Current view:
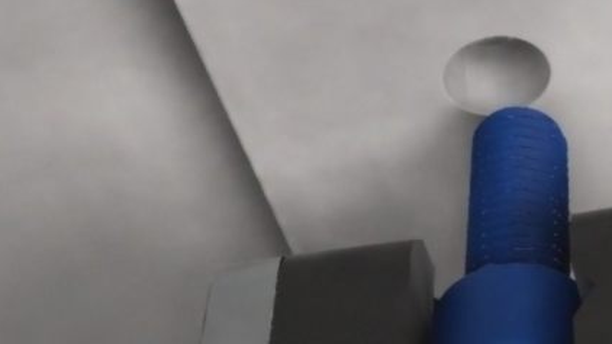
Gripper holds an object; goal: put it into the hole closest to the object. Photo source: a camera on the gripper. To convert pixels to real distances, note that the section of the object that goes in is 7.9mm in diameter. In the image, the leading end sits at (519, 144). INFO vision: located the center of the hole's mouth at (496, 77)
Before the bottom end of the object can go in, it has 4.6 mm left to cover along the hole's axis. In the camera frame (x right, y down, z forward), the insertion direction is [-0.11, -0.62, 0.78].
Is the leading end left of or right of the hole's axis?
right
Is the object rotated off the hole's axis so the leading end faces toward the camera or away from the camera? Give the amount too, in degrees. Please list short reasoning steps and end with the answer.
If it were straight, the object would be seen about 46° from end-on
It's seen about 40° from end-on
Its rear end leans 46 - 40 = 6° toward the camera, so its leading end points away from the camera
Answer: 6° away
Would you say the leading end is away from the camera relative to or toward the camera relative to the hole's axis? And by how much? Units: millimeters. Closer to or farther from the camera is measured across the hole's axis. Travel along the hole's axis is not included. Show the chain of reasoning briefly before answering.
Leading end at (519, 144), hole at (496, 77)
Gap along the axis ≈ 4.6 mm
Pushed straight in, it lands at (514, 104)
Its miss has a component of 29.0 px away from the camera
Scale that way ≈ 8.55 px/mm
Offset = 29.0 / 8.55 = 3.4 mm
Answer: 3.4 mm away
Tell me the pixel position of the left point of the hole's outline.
(444, 84)
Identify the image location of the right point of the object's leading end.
(567, 141)
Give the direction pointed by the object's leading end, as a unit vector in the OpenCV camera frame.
[-0.01, -0.53, 0.85]
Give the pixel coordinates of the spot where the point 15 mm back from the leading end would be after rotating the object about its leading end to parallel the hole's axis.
(538, 288)
